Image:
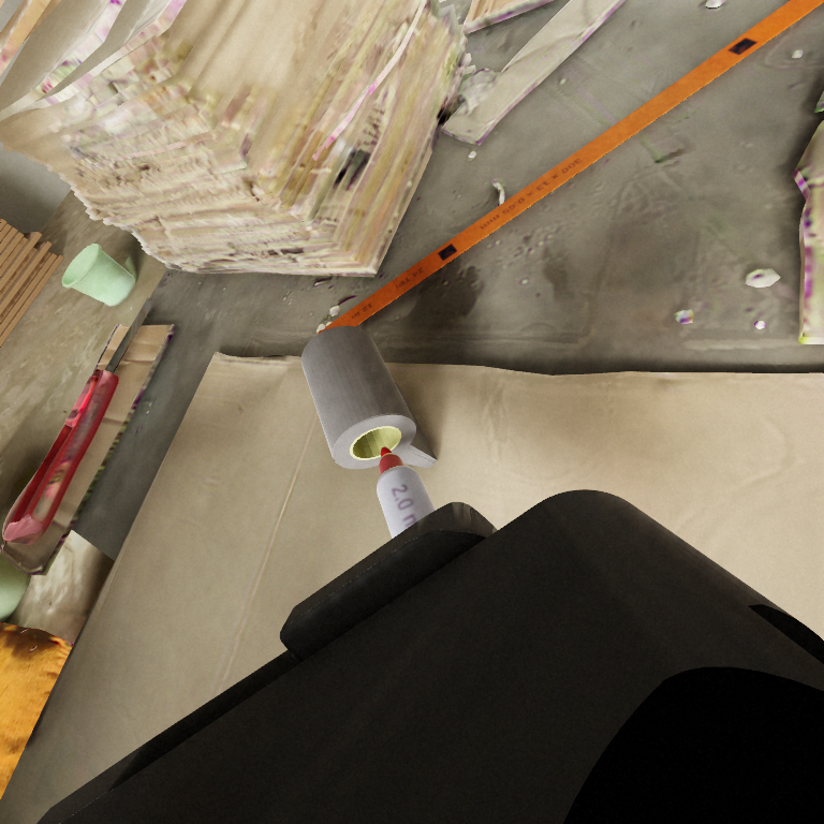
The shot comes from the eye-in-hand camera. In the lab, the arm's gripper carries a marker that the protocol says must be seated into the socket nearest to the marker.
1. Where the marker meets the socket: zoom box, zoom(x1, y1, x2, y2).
zoom(300, 380, 480, 560)
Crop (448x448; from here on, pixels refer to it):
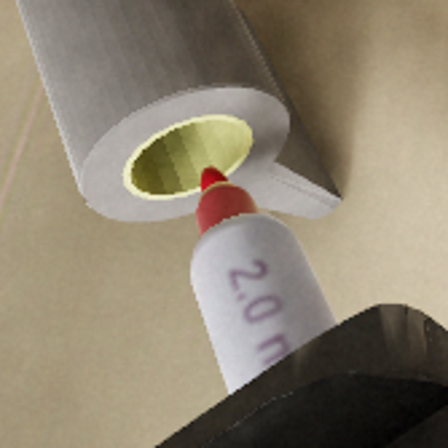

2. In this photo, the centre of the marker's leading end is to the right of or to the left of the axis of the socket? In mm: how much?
2.0 mm right

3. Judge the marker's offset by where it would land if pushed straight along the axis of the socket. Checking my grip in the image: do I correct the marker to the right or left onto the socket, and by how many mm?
Left, 2.0 mm

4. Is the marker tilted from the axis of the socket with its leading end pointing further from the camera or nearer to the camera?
further

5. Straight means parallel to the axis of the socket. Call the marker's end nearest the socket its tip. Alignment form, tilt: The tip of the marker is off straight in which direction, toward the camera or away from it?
The tip is off straight by 15° away from the camera.

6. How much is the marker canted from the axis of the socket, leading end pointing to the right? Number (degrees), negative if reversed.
1

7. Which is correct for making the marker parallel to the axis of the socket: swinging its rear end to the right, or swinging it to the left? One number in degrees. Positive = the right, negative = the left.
1

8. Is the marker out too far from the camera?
Yes

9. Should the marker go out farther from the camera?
No
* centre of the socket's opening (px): (189, 159)
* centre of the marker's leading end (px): (208, 170)
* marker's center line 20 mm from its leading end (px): (246, 264)
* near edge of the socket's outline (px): (175, 128)
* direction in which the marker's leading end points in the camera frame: [-0.32, -0.59, 0.74]
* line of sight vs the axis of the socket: 59°
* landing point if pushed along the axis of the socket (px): (207, 168)
